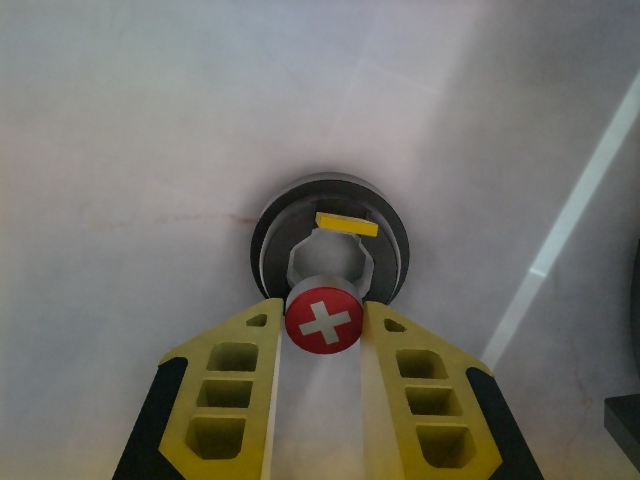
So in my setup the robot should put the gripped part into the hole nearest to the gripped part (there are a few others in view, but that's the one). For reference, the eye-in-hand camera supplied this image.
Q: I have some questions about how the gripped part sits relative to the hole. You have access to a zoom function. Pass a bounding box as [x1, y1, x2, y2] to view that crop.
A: [180, 140, 440, 400]
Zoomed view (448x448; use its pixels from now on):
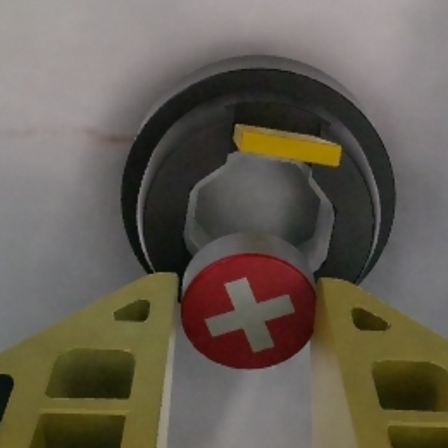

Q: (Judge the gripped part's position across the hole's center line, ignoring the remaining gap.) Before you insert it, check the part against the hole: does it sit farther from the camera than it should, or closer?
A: Farther

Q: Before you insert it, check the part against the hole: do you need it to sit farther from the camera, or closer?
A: Closer

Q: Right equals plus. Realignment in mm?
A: 1.6 mm

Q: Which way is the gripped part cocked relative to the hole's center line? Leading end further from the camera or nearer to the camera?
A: nearer

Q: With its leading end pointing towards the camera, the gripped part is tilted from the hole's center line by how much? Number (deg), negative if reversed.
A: 8

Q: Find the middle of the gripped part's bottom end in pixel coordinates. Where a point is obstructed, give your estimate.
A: (248, 287)

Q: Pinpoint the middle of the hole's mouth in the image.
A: (257, 236)

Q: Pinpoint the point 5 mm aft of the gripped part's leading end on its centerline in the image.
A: (249, 305)

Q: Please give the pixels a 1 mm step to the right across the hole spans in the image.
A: 5.6

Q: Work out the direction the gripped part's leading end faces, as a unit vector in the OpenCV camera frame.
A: [-0.02, -0.44, 0.90]

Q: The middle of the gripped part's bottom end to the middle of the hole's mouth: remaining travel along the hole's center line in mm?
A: 12.2 mm

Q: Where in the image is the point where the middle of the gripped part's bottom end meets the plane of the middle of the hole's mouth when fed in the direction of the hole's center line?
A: (248, 258)

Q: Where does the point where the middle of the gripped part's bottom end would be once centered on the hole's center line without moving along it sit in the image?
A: (258, 264)

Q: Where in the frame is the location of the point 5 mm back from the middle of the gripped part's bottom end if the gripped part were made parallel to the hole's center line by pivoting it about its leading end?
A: (248, 301)
